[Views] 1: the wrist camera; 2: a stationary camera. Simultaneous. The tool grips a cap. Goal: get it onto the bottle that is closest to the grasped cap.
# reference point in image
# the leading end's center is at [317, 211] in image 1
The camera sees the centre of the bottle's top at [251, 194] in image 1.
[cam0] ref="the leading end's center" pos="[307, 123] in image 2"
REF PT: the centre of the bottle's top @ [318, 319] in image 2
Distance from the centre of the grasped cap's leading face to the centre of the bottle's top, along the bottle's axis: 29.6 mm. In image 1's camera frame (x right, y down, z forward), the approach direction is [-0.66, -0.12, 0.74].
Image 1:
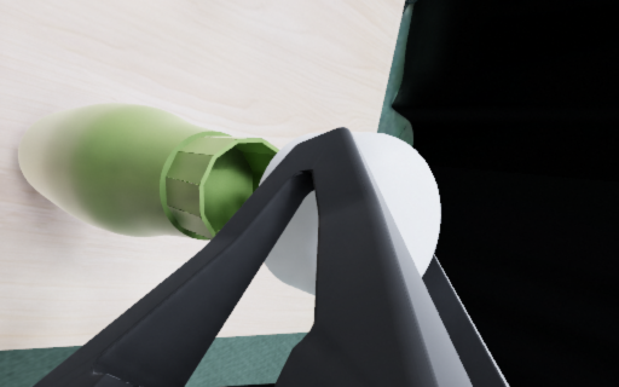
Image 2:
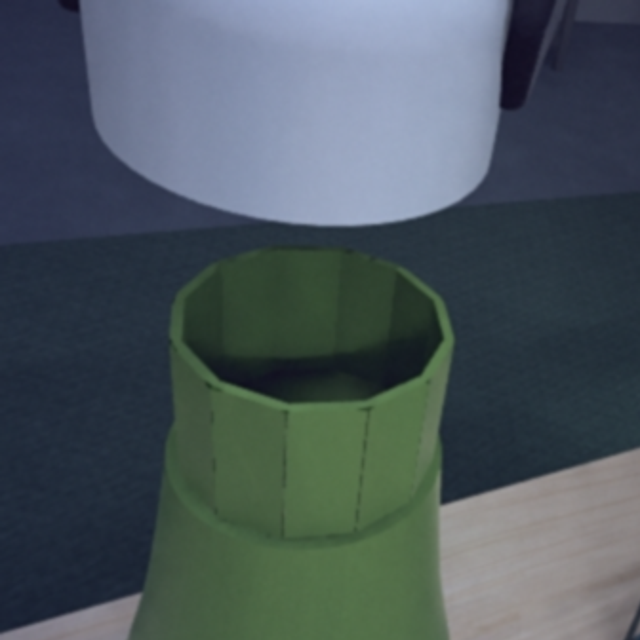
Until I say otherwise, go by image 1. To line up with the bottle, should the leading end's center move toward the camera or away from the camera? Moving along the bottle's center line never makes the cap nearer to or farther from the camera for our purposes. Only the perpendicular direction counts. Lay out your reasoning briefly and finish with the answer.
Image 1: leading end at [317, 211], bottle at [251, 194]
Image 2: leading end at [307, 123], bottle at [318, 319]
Let g be the gap along the axis, d the offset away from image 1's camera, and s the offset downward in image 1
s ≈ 0.4 mm
In image 1 it looks 18.9 mm out along the axis: 0.57 g + 0.82 d = 18.9
In image 2 it looks 23.0 mm out along the axis: 0.79 g - 0.2 d + 0.59 s = 23.0
Solving: g = 29.5 mm, d = 2.6 mm
Answer: toward

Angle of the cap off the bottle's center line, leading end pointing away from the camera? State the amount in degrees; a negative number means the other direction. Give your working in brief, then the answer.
If it were straight, the cap would be seen about 44° from end-on
It's seen about 44° from end-on
Its back end leans 44 - 44 = 0°
Answer: 0

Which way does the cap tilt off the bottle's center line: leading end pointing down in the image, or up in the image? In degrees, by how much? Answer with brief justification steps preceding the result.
Leading end at [317, 211]
30 mm back along its center line: [407, 229]
If it were straight, that would be at [406, 231]
The difference has a component of 2.5 px up in the image
At about 4.4 px/mm, that's 2.5 / 4.4 = 0.6 mm
Its back end leans asin(0.6 / 30) = 1° that way, so its leading end points down in the image
Answer: down, 1 degree

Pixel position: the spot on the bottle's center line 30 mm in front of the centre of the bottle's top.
[312, 208]

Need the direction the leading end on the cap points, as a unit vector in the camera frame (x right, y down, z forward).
[-0.67, -0.11, 0.73]

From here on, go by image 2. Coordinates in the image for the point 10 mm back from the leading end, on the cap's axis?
[310, 40]

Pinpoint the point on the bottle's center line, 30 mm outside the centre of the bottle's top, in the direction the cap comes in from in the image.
[329, 121]

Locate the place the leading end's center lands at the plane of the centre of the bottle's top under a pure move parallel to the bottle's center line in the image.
[299, 320]

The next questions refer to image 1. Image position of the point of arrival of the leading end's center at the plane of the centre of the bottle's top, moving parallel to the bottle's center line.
[256, 197]
